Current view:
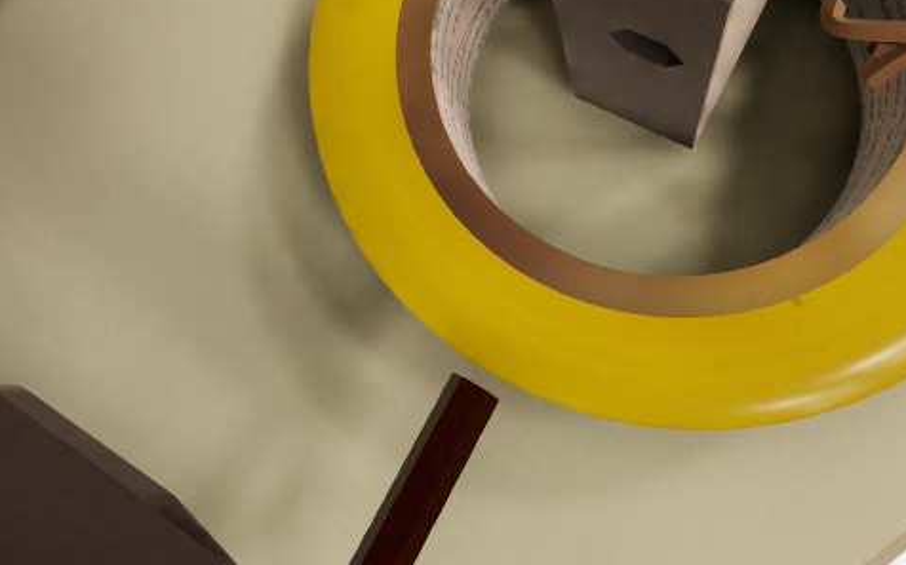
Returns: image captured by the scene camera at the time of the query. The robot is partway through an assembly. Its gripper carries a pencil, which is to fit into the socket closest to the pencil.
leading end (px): [476, 385]
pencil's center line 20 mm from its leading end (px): [406, 516]
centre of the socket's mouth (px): [646, 48]
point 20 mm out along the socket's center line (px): [584, 168]
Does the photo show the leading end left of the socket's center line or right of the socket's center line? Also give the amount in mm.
right, 0.3 mm
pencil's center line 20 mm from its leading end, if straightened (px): [410, 514]
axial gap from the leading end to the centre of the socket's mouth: 54.9 mm
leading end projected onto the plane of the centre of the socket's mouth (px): [647, 49]
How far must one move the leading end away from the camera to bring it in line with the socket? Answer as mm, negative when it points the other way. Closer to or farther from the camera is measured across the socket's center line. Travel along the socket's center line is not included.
-0.1
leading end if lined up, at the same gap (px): [474, 384]
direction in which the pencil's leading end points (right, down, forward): [0.51, -0.83, 0.25]
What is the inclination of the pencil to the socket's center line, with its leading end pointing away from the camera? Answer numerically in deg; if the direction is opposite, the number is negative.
10
